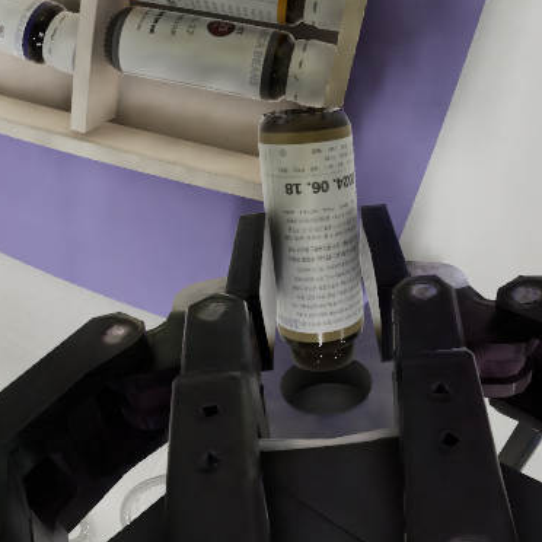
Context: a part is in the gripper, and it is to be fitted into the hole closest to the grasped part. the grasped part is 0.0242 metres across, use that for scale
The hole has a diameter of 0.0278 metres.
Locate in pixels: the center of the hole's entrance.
(326, 383)
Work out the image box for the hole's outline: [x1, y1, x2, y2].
[280, 354, 372, 415]
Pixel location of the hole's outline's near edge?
(328, 414)
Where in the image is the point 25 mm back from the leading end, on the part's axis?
(316, 276)
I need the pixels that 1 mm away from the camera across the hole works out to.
2.2
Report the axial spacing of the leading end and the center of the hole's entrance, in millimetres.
13
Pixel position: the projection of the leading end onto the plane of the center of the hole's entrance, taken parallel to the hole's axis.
(326, 387)
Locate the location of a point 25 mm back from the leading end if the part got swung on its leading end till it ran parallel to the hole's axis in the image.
(317, 283)
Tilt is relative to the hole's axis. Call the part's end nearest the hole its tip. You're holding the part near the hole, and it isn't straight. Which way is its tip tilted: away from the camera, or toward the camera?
toward
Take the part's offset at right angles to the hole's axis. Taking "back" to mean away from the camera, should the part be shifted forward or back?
back
